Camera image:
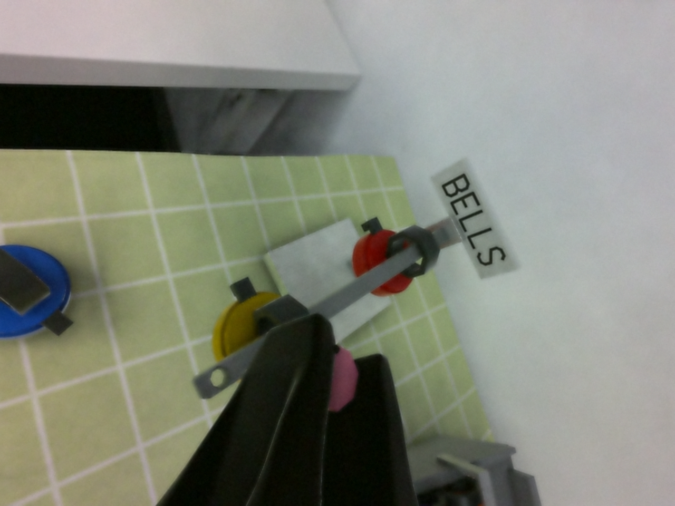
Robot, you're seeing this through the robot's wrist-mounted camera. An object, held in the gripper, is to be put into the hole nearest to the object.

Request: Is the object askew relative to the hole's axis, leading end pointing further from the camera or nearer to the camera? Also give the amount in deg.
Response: Nearer, 7°
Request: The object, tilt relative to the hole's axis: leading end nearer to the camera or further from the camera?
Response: Nearer
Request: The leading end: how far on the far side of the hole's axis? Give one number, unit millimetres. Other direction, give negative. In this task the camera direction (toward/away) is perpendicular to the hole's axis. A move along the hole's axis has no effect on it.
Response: 4
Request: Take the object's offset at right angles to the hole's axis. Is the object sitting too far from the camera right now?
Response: Yes
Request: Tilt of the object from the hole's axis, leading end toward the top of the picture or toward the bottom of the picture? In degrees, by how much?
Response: Up, 1°
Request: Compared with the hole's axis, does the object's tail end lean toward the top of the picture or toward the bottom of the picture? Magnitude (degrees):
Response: Down, 1°
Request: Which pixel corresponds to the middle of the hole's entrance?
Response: (220, 377)
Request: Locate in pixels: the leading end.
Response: (242, 375)
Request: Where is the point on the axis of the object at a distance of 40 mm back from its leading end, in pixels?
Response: (316, 376)
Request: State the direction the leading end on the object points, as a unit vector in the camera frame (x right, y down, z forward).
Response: [-0.67, 0.24, 0.70]
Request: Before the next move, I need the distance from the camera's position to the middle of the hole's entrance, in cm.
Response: 14.4 cm
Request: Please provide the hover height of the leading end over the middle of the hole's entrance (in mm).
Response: 13 mm
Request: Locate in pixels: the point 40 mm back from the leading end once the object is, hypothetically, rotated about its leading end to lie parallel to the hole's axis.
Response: (300, 372)
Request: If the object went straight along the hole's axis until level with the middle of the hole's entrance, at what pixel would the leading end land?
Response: (230, 376)
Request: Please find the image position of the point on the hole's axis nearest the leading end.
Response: (232, 377)
